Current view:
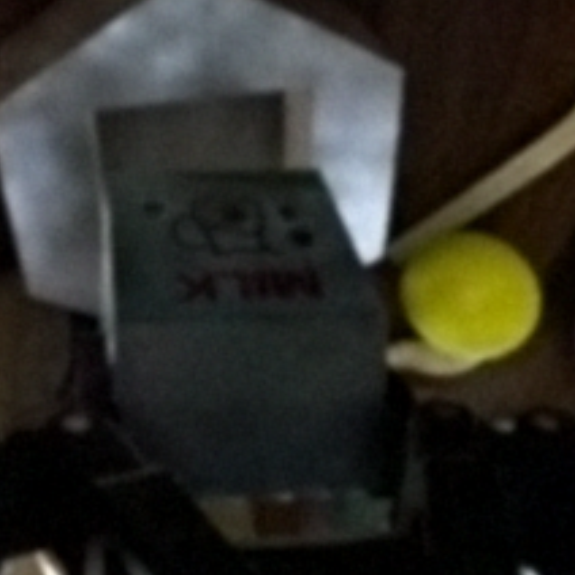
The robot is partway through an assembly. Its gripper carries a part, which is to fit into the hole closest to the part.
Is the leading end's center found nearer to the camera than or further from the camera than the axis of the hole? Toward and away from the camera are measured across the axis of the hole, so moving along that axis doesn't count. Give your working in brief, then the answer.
Leading end at [204, 249], hole at [206, 190]
Gap along the axis ≈ 18.6 mm
Pushed straight in, it lands at [195, 207]
Its miss has a component of 13.9 px further from the camera
Scale that way ≈ 2.99 px/mm
Offset = 13.9 / 2.99 = 4.6 mm
Final answer: further
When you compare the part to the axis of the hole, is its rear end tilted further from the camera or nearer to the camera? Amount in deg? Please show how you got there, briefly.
If it were straight, the part would be seen about 40° from end-on
It's seen about 39° from end-on
Its rear end leans 40 - 39 = 1° nearer to the camera, so its leading end points further from the camera
Final answer: 1° nearer
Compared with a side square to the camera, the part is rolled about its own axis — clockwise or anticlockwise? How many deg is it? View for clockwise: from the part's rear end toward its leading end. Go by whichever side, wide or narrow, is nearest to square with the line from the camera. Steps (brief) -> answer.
Across its leading end, its midline runs from [102, 250] to [303, 248]
Square to the camera, that would run from [105, 271] to [304, 227]
So it's rolled about 15° clockwise
Final answer: 15° clockwise
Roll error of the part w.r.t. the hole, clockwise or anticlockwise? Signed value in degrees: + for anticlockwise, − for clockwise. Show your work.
Across its leading end, its midline runs from [102, 250] to [303, 248]
Matched to the hole, that would run from [103, 261] to [304, 238]
So it's rolled about 7° clockwise
Final answer: -7
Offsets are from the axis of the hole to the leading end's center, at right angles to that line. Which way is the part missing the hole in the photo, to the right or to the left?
It's missing it to the left.
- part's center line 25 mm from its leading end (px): [219, 316]
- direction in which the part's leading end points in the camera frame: [-0.03, -0.65, 0.76]
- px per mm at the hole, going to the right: 3.7
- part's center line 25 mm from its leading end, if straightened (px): [219, 317]
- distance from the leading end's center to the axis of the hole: 6.1 mm
